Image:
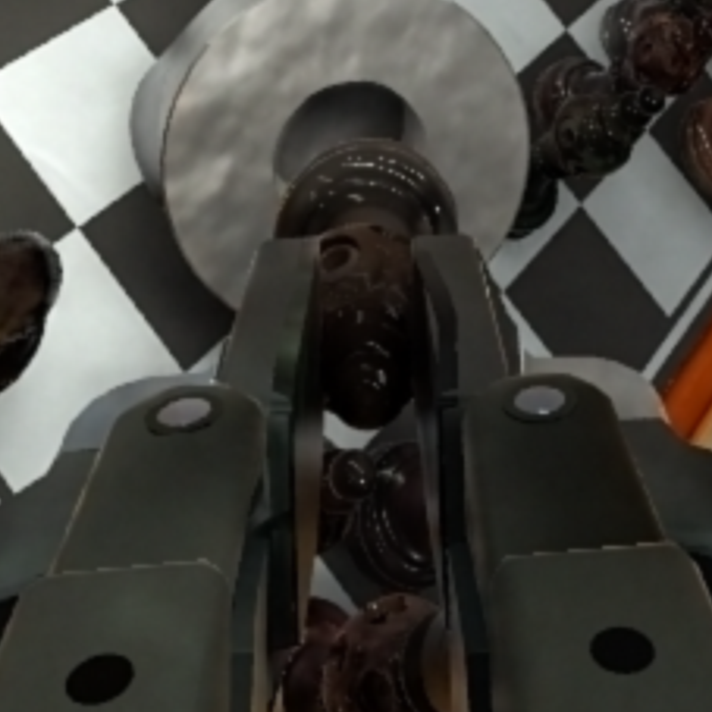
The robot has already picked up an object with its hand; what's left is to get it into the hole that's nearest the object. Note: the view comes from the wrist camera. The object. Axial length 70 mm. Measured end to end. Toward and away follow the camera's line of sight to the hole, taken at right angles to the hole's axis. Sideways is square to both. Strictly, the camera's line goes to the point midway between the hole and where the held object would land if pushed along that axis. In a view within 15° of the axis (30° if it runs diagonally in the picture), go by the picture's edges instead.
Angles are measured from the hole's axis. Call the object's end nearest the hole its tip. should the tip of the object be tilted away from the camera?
no

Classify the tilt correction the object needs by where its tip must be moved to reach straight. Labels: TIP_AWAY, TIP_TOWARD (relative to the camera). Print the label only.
TIP_TOWARD

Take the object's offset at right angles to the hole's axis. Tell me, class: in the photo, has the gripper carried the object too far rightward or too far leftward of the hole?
It has carried it too far leftward.

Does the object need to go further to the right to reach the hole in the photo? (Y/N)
Y

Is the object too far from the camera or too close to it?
Too close to the camera, by 5 mm.

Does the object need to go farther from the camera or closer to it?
Farther from the camera, by 5 mm.

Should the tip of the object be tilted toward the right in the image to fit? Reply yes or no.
no
